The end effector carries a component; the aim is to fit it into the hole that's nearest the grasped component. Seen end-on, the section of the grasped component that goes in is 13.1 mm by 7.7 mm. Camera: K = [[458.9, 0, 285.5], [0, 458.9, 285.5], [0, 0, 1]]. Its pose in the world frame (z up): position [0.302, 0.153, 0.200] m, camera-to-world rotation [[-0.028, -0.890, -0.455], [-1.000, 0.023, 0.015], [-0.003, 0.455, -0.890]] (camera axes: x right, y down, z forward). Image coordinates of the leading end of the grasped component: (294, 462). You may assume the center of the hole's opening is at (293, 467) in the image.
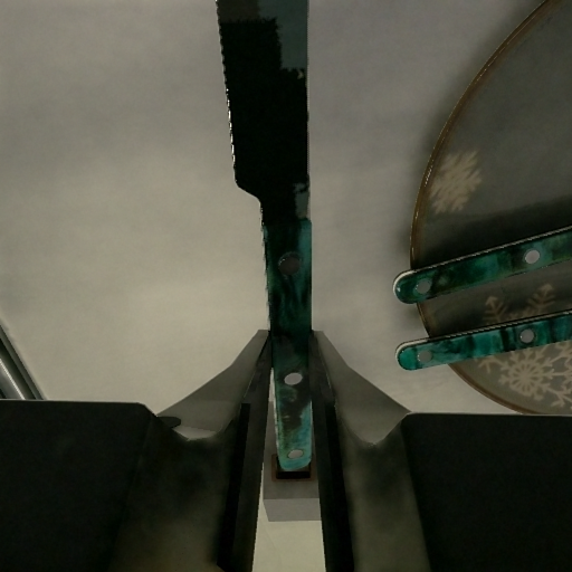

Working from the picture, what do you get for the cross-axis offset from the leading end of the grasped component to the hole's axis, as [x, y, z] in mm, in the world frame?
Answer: [-0.8, 0.5, 1.6]
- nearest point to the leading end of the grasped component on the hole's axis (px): (293, 466)
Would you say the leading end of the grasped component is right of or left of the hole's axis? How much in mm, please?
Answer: right, 0.5 mm
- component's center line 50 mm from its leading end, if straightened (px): (292, 416)
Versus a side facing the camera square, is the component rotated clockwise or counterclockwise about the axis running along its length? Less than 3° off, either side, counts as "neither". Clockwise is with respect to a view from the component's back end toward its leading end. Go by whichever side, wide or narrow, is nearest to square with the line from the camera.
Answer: counterclockwise
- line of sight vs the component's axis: 29°
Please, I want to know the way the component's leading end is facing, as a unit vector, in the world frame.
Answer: [-0.98, 0.00, -0.22]
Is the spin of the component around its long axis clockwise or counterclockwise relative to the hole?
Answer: counterclockwise
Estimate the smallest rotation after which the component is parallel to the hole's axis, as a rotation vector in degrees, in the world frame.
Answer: [0, -13, 0]
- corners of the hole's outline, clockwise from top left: (275, 456), (310, 455), (311, 478), (275, 479)
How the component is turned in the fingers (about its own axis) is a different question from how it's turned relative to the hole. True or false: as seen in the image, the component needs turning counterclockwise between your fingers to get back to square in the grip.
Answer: False
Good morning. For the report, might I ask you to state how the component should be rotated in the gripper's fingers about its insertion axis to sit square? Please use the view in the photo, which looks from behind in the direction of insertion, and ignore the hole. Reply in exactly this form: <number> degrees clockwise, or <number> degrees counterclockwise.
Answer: 13 degrees clockwise
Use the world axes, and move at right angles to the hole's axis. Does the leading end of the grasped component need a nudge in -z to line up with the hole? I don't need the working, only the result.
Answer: no
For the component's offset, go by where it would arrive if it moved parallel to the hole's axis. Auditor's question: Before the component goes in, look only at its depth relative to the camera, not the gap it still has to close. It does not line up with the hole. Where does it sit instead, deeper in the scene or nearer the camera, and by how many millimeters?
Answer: Deeper in the scene, 1.7 mm
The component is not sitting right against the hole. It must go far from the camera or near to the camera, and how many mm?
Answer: Near to the camera, by 1.7 mm.
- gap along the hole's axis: 0.9 mm
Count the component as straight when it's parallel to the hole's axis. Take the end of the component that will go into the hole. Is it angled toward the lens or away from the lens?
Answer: Toward the lens
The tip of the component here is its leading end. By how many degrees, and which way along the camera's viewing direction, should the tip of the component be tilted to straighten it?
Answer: 13° away from the camera
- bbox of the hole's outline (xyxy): [275, 455, 311, 479]
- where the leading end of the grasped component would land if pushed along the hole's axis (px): (294, 462)
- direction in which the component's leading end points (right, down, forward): [0.03, 0.77, 0.64]
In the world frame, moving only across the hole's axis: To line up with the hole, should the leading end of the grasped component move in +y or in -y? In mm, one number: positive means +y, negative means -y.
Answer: +0.5
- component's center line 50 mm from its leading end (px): (291, 387)
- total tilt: 13°
